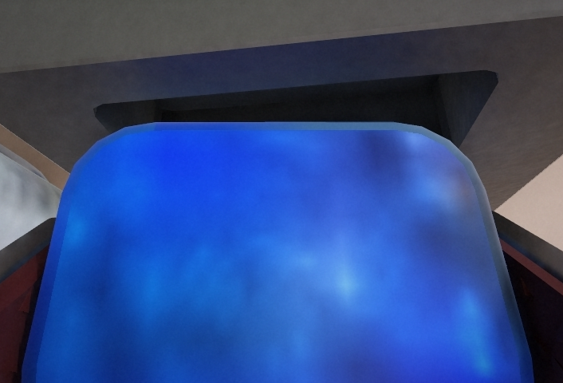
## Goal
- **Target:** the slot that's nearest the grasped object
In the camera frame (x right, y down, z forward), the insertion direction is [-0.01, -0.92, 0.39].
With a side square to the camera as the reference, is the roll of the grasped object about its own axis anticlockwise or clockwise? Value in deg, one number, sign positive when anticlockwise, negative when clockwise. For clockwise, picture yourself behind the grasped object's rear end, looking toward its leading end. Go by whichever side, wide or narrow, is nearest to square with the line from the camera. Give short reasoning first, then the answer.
Across its leading end, its midline runs from (138, 154) to (404, 153)
Square to the camera, that would run from (140, 157) to (405, 151)
So it's rolled about 2° clockwise
=> -2
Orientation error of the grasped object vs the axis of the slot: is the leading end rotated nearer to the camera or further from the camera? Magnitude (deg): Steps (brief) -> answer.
Leading end at (272, 154)
30 mm back along its center line: (275, 318)
If it were straight, that would be at (275, 318)
The difference has a component of 0.3 px further from the camera
At about 0.54 px/mm, that's 0.3 / 0.54 = 0.6 mm
Its rear end leans asin(0.6 / 30) = 1° that way, so its leading end points nearer to the camera
=> Nearer, 1°
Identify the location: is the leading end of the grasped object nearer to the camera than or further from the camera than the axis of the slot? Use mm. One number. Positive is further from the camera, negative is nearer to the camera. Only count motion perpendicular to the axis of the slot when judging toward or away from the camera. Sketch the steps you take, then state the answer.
Leading end at (272, 154), slot at (290, 137)
Gap along the axis ≈ 3.3 mm
Pushed straight in, it lands at (272, 139)
Its miss has a component of 0.8 px further from the camera
Scale that way ≈ 2.66 px/mm
Offset = 0.8 / 2.66 = 0.3 mm
=> 0.3
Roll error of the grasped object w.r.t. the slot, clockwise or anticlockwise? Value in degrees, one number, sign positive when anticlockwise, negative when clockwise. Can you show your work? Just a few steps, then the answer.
Across its leading end, its midline runs from (138, 154) to (404, 153)
Matched to the slot, that would run from (145, 163) to (409, 144)
So it's rolled about 8° clockwise
=> -8
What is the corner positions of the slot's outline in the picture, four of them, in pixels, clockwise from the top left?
(81, 105), (513, 67), (449, 161), (154, 181)
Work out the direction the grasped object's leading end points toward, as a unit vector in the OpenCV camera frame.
[-0.01, -0.93, 0.38]
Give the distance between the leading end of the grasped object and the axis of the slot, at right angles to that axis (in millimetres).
3.5 mm
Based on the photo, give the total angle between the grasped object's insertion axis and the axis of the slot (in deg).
1°
